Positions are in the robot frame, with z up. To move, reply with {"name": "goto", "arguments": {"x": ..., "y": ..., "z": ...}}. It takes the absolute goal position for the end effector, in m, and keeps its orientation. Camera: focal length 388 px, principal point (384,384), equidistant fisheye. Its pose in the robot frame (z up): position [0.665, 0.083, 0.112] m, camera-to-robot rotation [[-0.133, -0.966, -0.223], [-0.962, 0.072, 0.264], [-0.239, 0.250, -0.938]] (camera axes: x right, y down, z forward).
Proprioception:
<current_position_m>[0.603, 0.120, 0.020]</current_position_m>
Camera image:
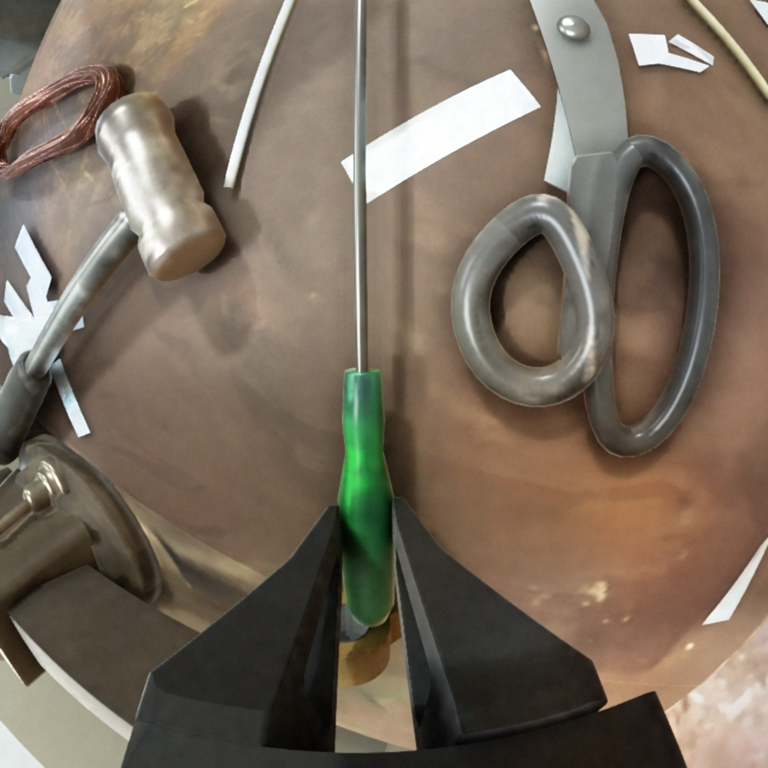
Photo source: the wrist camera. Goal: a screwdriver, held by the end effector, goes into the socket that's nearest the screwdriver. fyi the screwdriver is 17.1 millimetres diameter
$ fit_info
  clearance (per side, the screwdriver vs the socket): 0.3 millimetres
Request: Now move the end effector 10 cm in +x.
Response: {"name": "goto", "arguments": {"x": 0.703, "y": 0.120, "z": 0.020}}
